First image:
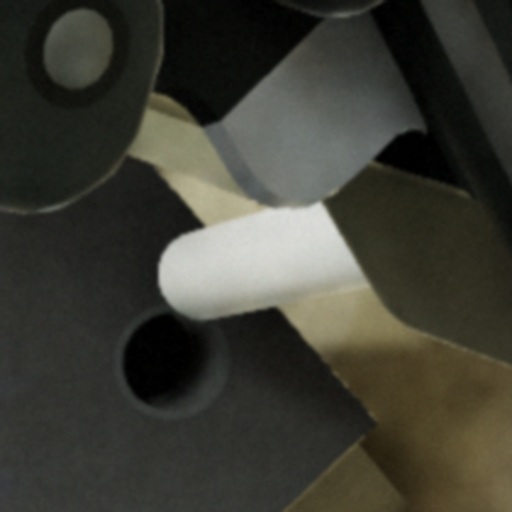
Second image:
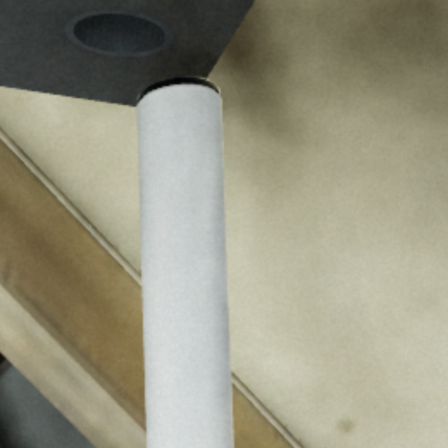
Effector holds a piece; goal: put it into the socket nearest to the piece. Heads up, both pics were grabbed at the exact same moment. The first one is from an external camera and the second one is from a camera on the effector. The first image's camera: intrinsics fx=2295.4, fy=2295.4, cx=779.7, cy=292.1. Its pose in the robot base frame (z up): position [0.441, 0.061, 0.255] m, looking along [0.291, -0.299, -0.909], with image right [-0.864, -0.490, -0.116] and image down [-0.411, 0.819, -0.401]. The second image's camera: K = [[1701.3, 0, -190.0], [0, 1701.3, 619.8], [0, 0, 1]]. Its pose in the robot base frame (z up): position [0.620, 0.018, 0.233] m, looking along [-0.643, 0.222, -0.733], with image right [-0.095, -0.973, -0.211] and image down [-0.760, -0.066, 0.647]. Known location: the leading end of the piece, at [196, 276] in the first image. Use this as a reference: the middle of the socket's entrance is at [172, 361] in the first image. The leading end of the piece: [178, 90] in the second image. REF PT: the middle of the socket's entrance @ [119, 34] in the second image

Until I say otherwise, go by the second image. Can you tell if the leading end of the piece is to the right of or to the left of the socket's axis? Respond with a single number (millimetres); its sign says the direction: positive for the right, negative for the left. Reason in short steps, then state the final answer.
Leading end at [178, 90], socket at [119, 34]
Gap along the axis ≈ 7.4 mm
Pushed straight in, it lands at [189, 17]
Its miss has a component of 66.9 px to the right
Scale that way ≈ 10.13 px/mm
Offset = 66.9 / 10.13 = 6.6 mm
=> 6.6
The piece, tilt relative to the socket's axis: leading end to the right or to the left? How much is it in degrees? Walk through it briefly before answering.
Leading end at [178, 90]
30 mm back along its center line: [188, 391]
If it were straight, that would be at [134, 390]
The difference has a component of 52.9 px to the right
At about 10.54 px/mm, that's 52.9 / 10.54 = 5.0 mm
Its back end leans asin(5.0 / 30) = 10° that way, so its leading end points to the left
=> Left, 10°
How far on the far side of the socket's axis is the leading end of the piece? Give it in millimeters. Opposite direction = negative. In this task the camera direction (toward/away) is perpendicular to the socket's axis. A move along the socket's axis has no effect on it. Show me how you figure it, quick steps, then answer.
The second image: leading end at [178, 90], socket at [119, 34]
The first image: leading end at [196, 276], socket at [172, 361]
Let g be the gap along the axis, d the offset away from the second image's camera, and s the offset to the right in the second image
s ≈ 6.6 mm
In the second image it looks 4.6 mm out along the axis: 0.92 g + 0.4 d - 0.01 s = 4.6
In the first image it looks -0.6 mm out along the axis: 0.26 g + 0.9 d + 0.34 s = -0.6
Solving: g = 7.4 mm, d = -5.3 mm
=> -5.3
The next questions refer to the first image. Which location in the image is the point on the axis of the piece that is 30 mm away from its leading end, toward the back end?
[327, 244]
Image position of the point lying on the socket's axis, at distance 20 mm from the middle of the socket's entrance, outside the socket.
[230, 381]
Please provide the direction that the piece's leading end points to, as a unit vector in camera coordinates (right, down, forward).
[-0.56, 0.08, 0.82]
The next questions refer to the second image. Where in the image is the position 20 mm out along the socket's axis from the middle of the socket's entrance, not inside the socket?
[90, 225]
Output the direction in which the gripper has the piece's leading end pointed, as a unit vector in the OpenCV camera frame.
[-0.01, -0.99, 0.10]
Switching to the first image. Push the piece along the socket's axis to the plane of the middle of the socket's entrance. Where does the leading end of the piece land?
[176, 272]
